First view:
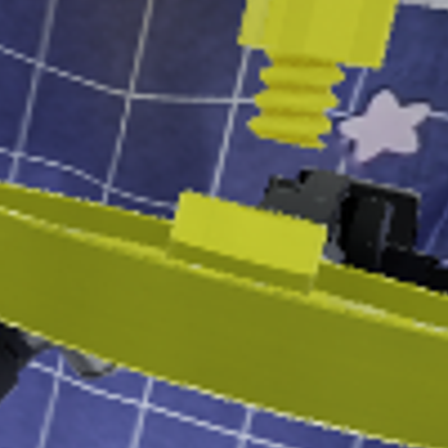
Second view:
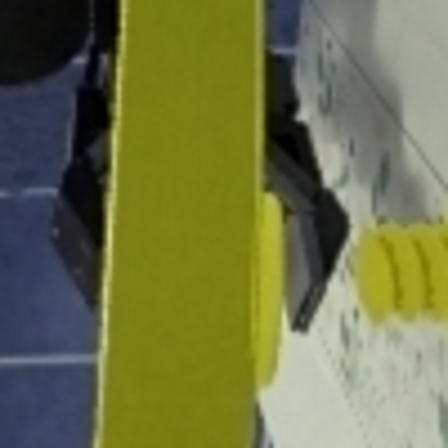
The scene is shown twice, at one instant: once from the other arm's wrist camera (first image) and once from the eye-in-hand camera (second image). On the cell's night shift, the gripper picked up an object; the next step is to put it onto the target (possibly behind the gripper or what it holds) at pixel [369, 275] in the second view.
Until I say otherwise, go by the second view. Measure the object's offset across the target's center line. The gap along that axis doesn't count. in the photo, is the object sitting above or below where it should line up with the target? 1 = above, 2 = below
2
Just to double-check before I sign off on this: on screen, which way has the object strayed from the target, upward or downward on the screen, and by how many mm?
Downward, 2.6 mm
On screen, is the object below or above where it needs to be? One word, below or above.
below
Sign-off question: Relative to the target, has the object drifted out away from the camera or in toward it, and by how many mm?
Out away from the camera, 5.2 mm
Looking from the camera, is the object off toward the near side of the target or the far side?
Far side
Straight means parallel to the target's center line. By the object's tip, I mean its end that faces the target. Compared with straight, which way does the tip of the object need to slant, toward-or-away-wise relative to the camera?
Away from the camera
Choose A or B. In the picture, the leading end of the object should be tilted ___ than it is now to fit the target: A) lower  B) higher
B
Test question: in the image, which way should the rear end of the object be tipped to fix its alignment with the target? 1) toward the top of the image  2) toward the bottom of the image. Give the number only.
2
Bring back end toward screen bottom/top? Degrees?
Toward screen bottom, 4°
